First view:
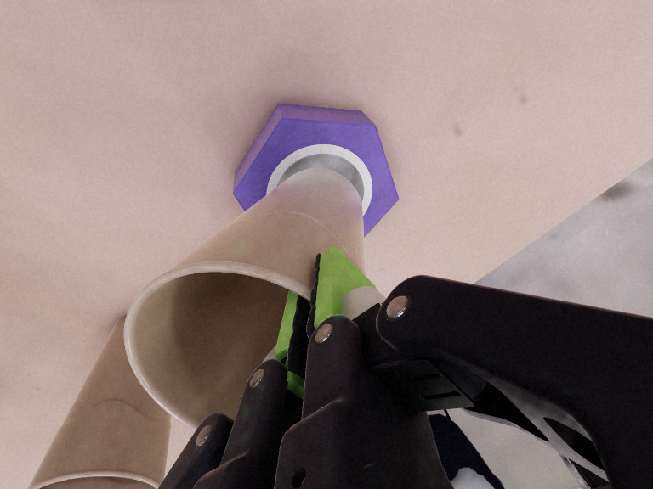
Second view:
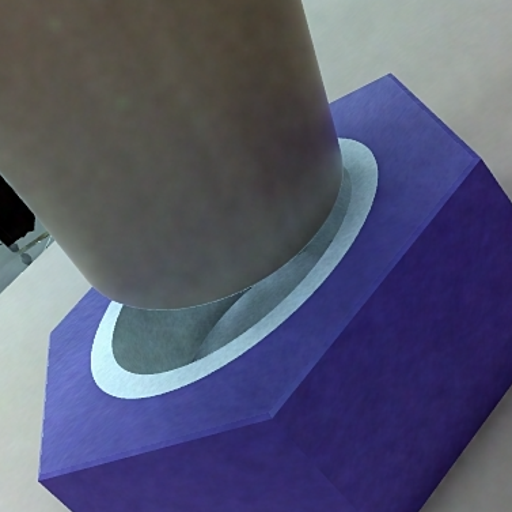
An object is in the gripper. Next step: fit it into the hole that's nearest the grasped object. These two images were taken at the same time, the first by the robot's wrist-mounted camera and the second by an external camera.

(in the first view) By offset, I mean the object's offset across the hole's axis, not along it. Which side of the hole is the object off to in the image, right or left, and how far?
Left, 4 mm
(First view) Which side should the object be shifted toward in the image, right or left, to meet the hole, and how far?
Right, 4 mm
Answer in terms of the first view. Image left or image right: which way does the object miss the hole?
Image left
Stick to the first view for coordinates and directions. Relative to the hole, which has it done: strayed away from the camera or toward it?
away
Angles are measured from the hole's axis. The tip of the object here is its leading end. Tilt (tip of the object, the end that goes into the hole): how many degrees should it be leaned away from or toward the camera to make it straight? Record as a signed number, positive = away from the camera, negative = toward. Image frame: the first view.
-14°
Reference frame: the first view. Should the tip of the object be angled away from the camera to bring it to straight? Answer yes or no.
no
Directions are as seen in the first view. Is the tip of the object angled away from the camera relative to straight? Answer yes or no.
yes
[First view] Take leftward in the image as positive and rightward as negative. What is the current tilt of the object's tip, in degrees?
-16°
